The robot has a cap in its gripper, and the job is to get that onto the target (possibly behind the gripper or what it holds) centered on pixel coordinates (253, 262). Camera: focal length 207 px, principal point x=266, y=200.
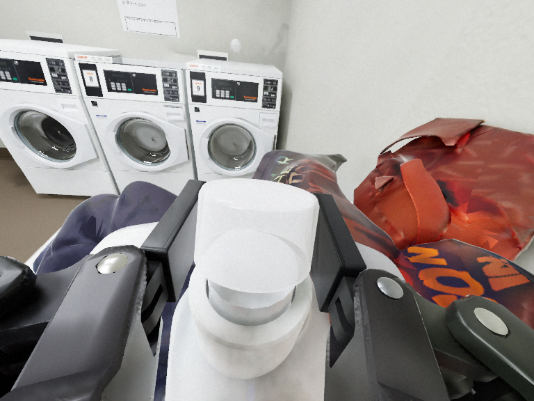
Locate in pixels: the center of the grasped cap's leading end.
x=254, y=253
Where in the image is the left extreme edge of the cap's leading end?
x=196, y=247
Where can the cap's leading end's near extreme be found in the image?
x=250, y=293
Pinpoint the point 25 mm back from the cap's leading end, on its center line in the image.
x=260, y=193
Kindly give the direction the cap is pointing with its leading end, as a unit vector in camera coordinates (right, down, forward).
[-0.12, 0.96, 0.26]
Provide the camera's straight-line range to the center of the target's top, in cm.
9.7 cm
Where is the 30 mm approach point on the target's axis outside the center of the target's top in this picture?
x=258, y=210
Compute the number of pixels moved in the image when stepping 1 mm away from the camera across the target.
1.9
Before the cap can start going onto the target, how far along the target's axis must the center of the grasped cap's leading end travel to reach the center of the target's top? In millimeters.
10 mm
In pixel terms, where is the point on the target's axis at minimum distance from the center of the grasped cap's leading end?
x=254, y=247
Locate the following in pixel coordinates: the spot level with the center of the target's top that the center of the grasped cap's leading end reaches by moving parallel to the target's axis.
x=252, y=268
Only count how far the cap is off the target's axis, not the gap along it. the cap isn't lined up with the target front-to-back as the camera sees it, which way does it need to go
back, away from the camera
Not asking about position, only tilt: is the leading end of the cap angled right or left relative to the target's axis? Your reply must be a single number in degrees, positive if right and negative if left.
-1
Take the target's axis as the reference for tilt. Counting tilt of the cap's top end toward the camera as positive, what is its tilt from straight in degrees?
-21°
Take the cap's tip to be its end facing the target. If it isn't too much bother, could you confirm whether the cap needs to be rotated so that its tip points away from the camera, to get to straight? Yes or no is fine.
Yes
